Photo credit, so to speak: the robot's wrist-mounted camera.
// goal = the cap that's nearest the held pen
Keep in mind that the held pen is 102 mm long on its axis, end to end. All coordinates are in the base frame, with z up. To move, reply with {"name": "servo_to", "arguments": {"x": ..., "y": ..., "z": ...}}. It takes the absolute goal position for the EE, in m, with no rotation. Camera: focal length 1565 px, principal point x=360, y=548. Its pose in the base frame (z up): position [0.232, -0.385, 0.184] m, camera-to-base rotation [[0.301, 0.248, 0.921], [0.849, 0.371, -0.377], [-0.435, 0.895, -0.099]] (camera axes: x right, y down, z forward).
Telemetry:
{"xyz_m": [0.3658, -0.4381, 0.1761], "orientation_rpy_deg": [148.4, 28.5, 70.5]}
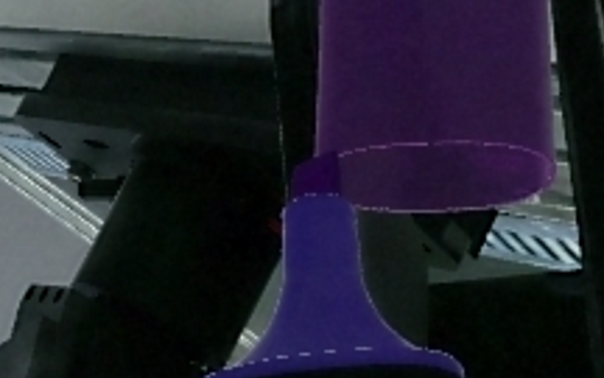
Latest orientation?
[148.4, 28.5, 70.5]

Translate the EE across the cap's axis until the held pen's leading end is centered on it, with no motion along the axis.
{"name": "servo_to", "arguments": {"x": 0.3783, "y": -0.4295, "z": 0.1718}}
